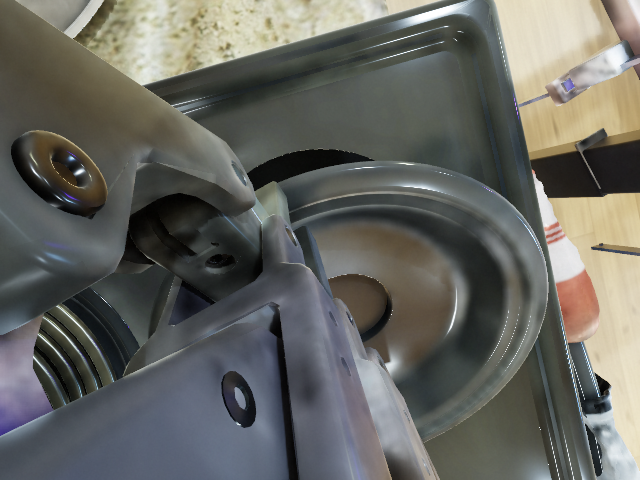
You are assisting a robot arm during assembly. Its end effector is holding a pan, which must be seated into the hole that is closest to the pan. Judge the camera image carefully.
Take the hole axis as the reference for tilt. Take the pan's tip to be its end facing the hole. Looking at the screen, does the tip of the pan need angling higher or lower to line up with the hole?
Lower

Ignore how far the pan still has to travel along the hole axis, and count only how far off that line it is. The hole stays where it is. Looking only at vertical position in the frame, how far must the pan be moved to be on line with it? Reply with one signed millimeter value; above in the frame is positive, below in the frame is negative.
+8.1 mm

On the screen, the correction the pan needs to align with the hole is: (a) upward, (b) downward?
(a) upward

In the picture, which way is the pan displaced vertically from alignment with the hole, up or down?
Down

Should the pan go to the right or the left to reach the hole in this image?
The left

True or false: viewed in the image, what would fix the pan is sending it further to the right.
False

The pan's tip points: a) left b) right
a

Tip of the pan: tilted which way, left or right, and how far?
8.5° to the left
